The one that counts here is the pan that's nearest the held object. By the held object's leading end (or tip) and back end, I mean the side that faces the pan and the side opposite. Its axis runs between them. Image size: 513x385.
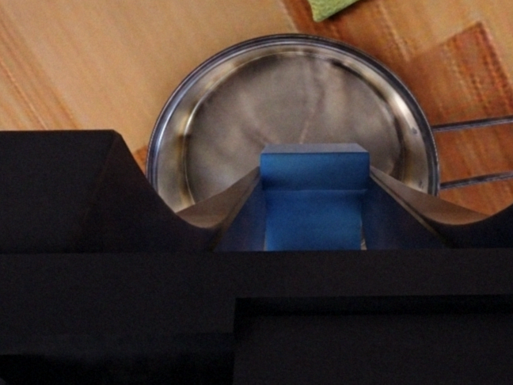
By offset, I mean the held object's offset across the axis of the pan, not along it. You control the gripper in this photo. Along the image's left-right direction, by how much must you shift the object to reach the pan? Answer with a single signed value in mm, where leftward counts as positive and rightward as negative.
+6.7 mm
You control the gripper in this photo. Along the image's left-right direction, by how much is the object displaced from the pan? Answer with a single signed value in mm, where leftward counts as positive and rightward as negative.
-6.7 mm
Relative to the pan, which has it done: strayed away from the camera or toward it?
away
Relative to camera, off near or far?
Far
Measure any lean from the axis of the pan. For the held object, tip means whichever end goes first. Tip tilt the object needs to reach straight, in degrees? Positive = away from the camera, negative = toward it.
-5.6°
